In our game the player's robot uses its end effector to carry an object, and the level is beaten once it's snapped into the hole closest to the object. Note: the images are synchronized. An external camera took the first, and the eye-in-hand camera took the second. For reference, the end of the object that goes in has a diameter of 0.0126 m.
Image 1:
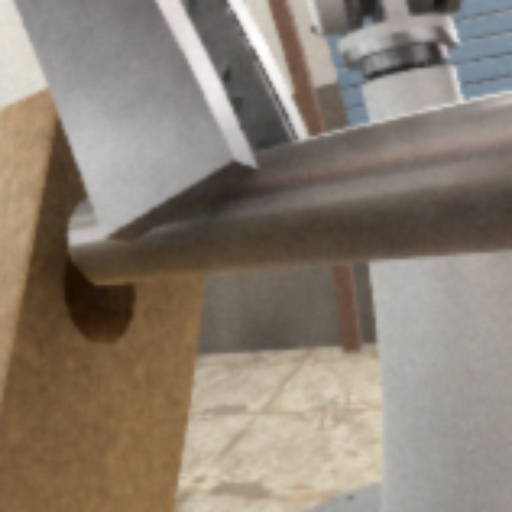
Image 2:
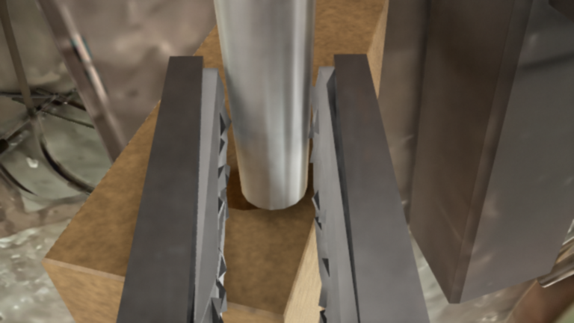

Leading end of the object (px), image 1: [89, 243]
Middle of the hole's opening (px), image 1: [101, 288]
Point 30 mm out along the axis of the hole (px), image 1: [315, 262]
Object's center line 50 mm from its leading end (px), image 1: [507, 172]
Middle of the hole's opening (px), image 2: [249, 178]
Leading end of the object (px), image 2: [274, 191]
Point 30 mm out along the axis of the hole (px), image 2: [233, 31]
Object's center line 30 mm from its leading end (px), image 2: [266, 36]
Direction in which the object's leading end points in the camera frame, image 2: [0.02, 0.73, 0.69]
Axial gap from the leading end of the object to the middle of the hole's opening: 2 mm
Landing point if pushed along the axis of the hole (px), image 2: [275, 199]
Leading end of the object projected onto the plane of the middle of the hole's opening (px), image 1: [77, 245]

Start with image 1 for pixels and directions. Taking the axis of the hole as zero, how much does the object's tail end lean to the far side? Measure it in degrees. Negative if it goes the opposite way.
-1

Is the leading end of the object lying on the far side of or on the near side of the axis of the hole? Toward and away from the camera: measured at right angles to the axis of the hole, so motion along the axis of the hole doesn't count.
Near side

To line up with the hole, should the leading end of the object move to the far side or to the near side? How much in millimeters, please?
Far side, 4 mm

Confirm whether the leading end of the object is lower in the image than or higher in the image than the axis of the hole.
Higher

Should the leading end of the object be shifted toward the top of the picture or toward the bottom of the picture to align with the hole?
Down

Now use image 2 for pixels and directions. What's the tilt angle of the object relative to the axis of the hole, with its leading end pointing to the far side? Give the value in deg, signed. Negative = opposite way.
0
